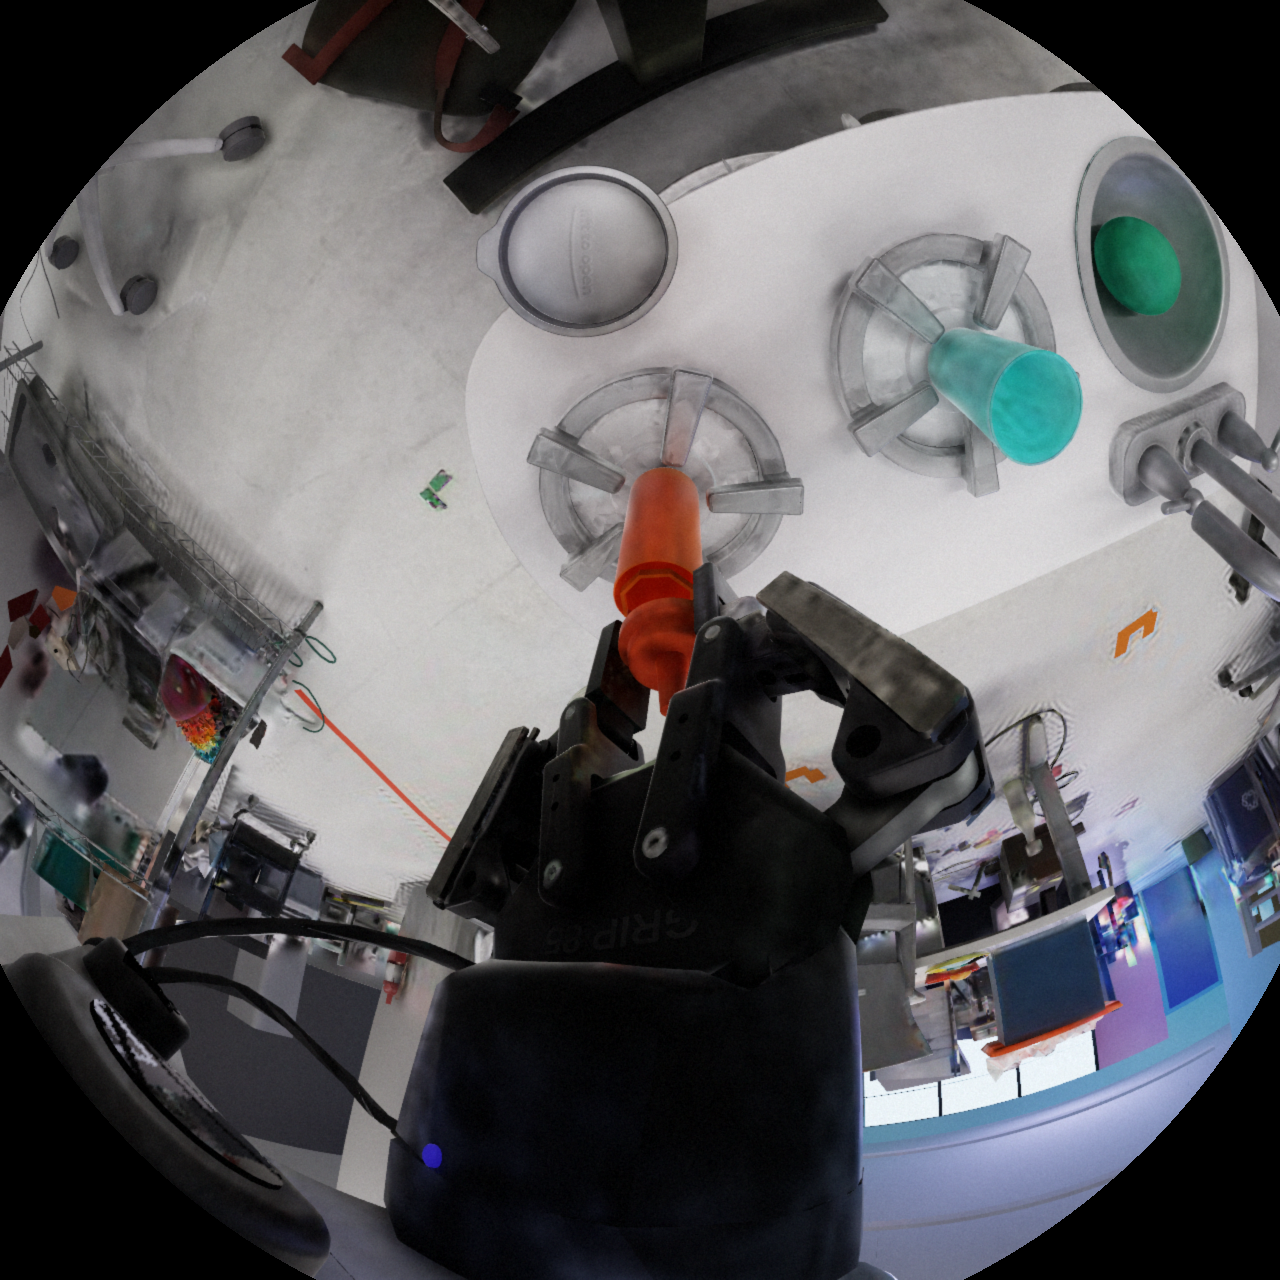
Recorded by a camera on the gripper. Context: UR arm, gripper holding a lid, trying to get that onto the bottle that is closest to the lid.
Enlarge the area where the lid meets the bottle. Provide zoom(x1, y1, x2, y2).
zoom(540, 500, 780, 740)
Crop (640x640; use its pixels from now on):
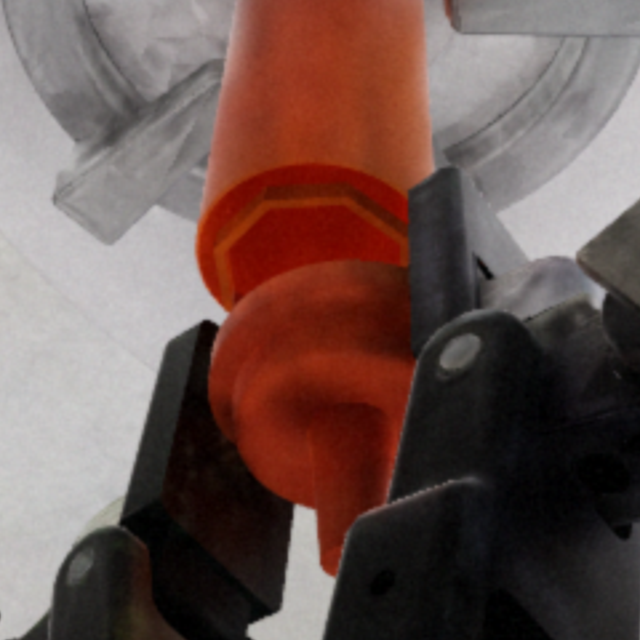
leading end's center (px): (353, 370)
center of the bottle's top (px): (314, 276)
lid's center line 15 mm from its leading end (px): (352, 455)
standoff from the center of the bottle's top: 27.0 mm
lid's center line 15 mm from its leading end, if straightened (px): (351, 459)
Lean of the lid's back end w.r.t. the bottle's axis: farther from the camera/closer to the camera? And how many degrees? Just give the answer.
3° closer
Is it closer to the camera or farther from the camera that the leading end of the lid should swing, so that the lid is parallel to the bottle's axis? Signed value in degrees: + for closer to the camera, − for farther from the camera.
3
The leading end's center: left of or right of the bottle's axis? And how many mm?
5.5 mm right
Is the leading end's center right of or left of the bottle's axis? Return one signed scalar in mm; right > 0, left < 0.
5.5
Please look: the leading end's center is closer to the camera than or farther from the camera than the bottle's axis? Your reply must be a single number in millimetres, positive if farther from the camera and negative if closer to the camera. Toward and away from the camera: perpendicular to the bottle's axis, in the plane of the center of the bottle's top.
-7.5
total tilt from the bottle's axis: 3°
